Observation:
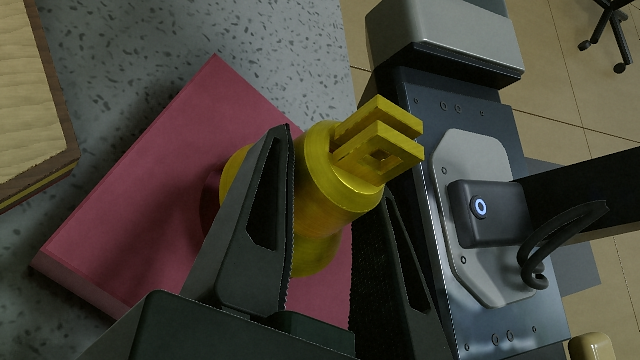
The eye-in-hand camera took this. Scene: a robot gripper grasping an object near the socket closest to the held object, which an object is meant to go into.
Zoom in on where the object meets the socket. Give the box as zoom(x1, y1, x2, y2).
zoom(90, 20, 430, 360)
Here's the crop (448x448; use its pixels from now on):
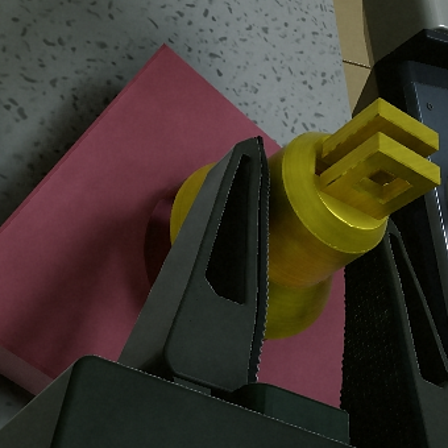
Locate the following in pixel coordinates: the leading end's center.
(257, 245)
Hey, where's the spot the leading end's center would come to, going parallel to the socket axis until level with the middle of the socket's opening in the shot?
(228, 259)
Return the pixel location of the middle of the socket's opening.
(230, 257)
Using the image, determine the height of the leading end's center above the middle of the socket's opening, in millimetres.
17 mm
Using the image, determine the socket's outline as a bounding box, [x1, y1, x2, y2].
[144, 172, 303, 348]
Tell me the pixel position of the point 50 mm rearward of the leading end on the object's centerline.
(377, 163)
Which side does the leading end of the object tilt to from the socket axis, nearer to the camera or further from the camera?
Nearer
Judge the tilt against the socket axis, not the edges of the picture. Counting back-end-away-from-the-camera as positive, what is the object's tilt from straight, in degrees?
6 degrees
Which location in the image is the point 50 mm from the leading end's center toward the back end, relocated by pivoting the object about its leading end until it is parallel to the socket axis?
(375, 190)
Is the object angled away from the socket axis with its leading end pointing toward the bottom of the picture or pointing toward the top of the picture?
Down
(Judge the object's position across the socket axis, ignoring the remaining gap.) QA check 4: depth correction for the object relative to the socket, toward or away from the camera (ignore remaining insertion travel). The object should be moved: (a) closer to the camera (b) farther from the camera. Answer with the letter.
b
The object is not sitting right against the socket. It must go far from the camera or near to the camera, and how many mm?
Far from the camera, by 1 mm.
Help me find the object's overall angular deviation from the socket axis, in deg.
9°
